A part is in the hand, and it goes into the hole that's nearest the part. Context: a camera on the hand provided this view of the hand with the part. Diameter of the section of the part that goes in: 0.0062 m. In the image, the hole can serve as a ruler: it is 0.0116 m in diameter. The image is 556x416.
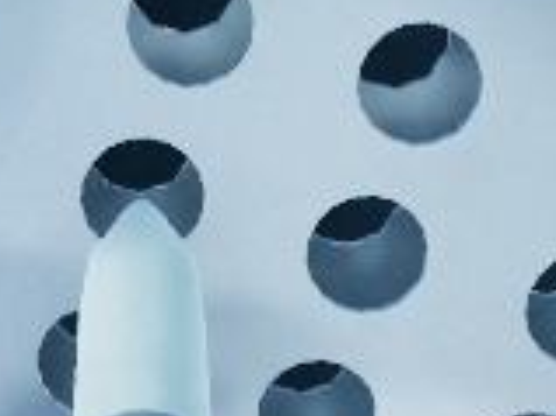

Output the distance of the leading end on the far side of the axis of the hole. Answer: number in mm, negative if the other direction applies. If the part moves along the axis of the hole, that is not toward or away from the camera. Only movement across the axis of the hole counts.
-2.0
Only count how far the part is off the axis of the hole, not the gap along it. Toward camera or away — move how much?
2.0 mm away from the camera.
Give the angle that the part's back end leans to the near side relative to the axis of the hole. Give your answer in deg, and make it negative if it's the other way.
-6
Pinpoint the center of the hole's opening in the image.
(142, 198)
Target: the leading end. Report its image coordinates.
(141, 211)
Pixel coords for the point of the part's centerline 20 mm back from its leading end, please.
(141, 302)
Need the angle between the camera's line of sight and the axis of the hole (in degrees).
16
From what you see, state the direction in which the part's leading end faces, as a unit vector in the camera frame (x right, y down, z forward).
[-0.03, -0.47, 0.88]
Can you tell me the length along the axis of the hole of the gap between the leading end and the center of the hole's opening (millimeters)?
11.1
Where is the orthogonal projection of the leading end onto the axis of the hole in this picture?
(142, 232)
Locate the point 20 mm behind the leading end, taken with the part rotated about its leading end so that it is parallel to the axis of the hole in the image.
(141, 281)
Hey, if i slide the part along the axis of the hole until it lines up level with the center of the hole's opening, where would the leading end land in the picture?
(141, 177)
